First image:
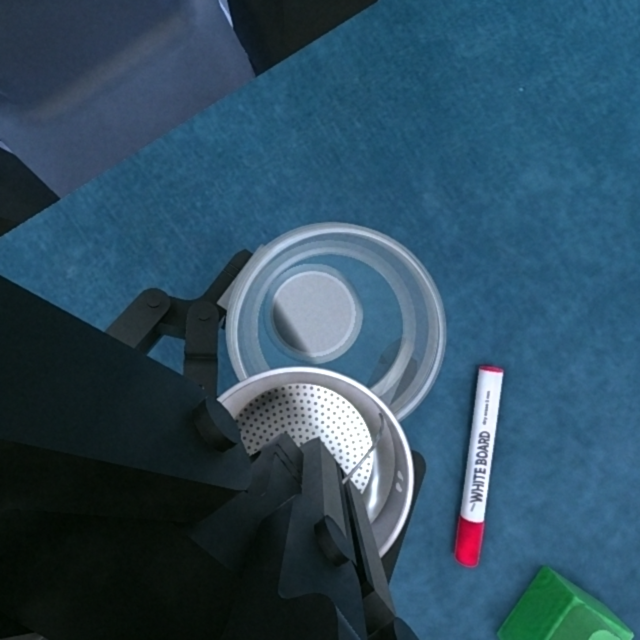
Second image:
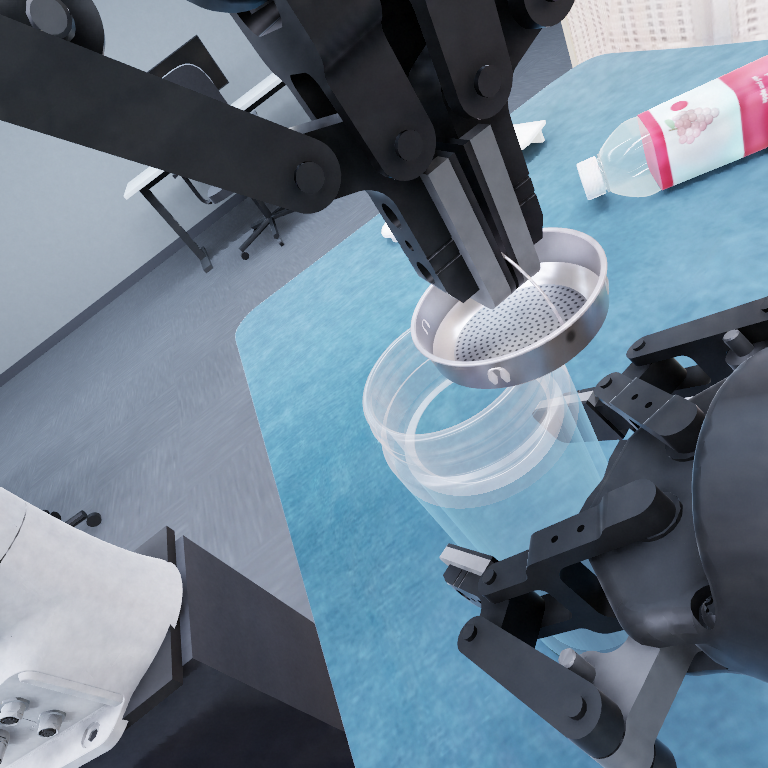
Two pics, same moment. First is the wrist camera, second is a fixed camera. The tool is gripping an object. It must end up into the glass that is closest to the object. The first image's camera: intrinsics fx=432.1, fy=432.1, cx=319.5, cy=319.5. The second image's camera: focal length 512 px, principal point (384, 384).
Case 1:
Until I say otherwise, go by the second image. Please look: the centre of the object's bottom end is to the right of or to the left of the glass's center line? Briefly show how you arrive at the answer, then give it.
Leading end at (518, 331), glass at (441, 364)
Gap along the axis ≈ 13.0 mm
Pushed straight in, it lands at (534, 364)
Its miss has a component of 80.5 px to the right
Scale that way ≈ 3.33 px/mm
Offset = 80.5 / 3.33 = 24.2 mm
Answer: Right
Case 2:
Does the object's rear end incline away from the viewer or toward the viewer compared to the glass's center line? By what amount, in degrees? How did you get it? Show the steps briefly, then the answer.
Leading end at (518, 331)
10 mm back along its center line: (506, 304)
If it were straight, that would be at (505, 304)
The difference has a component of 0.3 px toward the viewer
At about 2.22 px/mm, that's 0.3 / 2.22 = 0.1 mm
Its rear end leans asin(0.1 / 10) = 1° that way, so its leading end points away from the viewer
Answer: Toward, 1 deg
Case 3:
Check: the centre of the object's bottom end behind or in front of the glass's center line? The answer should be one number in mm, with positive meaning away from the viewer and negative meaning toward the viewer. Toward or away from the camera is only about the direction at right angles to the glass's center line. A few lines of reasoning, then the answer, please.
Leading end at (518, 331), glass at (441, 364)
Gap along the axis ≈ 13.0 mm
Pushed straight in, it lands at (534, 364)
Its miss has a component of 43.9 px toward the viewer
Scale that way ≈ 2.08 px/mm
Offset = 43.9 / 2.08 = 21.1 mm
Answer: -21.1
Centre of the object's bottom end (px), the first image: (298, 457)
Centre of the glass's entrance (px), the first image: (339, 334)
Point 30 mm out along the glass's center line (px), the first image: (355, 345)
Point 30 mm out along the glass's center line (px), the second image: (397, 295)
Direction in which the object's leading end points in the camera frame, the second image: [0.48, 0.65, 0.59]
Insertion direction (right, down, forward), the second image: [0.49, 0.65, 0.58]
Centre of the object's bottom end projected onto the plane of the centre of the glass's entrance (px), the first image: (297, 440)
